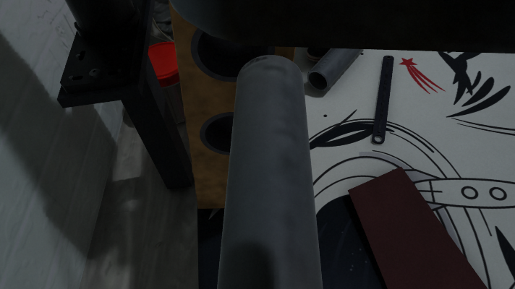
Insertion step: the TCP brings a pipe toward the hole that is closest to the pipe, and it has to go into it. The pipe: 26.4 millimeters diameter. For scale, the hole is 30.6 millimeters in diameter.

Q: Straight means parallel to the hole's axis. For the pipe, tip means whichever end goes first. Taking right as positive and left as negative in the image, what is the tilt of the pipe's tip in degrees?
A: 4°

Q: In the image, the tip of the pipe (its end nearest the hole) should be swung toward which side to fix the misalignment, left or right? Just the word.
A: left

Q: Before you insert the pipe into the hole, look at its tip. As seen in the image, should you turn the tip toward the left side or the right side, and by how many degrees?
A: The left side, 4 degrees

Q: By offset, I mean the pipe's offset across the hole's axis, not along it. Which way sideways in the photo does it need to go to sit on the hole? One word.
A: left

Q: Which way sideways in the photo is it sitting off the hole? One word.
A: right

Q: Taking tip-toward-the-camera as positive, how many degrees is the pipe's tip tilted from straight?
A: -5 degrees
